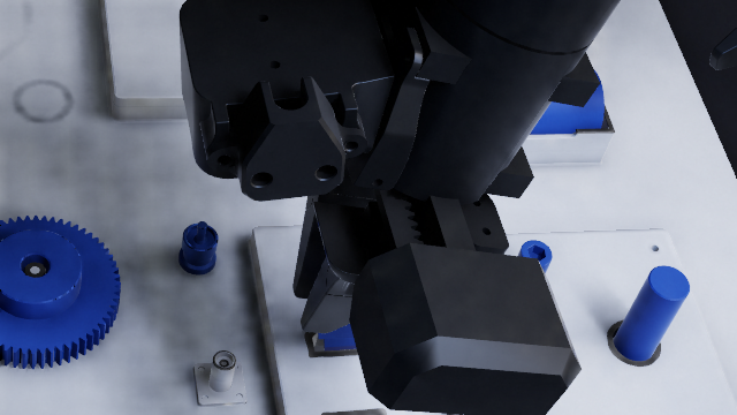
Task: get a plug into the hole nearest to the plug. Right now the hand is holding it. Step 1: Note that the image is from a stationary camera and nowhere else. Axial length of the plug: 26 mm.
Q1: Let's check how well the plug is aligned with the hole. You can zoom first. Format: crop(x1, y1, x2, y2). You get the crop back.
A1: crop(280, 260, 410, 390)
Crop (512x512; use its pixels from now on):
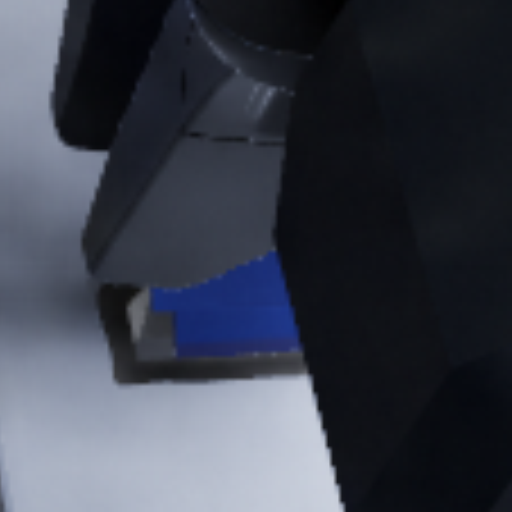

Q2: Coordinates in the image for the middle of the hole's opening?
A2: (224, 310)

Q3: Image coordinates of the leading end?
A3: (259, 318)

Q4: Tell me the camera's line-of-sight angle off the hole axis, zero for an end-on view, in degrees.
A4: 36

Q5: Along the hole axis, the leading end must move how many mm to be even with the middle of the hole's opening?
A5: 3 mm

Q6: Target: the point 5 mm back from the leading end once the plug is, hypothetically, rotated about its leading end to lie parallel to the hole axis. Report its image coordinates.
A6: (269, 288)

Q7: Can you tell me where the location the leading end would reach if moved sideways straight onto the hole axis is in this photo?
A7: (229, 293)

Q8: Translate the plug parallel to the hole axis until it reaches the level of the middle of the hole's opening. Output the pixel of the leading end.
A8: (254, 335)

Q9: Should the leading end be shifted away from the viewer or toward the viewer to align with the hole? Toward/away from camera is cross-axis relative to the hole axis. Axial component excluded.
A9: away

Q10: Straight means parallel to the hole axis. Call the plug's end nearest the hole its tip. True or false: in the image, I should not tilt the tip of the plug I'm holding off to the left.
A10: False

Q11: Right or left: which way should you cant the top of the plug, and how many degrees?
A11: Right, 10 degrees

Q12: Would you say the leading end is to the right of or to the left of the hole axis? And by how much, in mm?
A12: 3 mm right
